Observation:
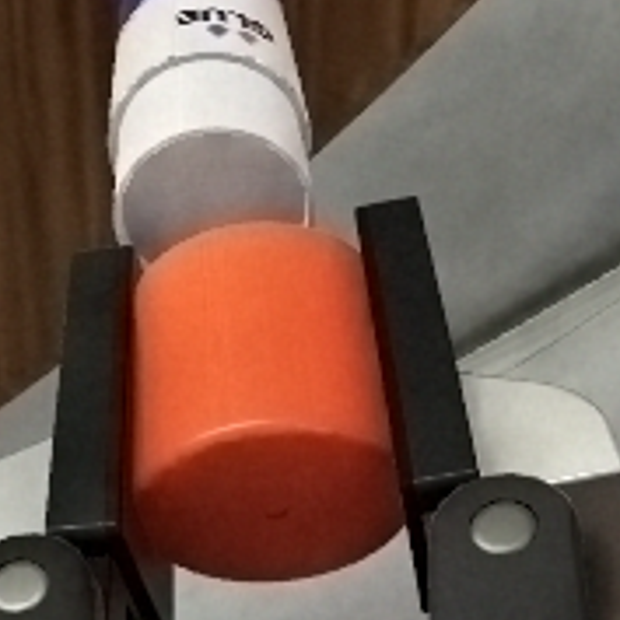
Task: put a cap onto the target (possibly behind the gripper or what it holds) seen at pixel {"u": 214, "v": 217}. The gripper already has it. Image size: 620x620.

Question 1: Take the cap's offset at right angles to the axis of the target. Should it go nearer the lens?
Yes

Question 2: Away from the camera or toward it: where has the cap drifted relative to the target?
Away from it

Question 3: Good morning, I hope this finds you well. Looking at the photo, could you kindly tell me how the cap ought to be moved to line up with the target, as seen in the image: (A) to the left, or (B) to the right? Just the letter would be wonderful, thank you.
A

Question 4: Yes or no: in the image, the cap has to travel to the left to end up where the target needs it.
Yes

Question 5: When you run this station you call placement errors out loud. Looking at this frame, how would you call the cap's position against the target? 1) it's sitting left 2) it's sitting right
2

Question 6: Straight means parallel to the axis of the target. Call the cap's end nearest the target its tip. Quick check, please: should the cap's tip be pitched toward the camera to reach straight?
No
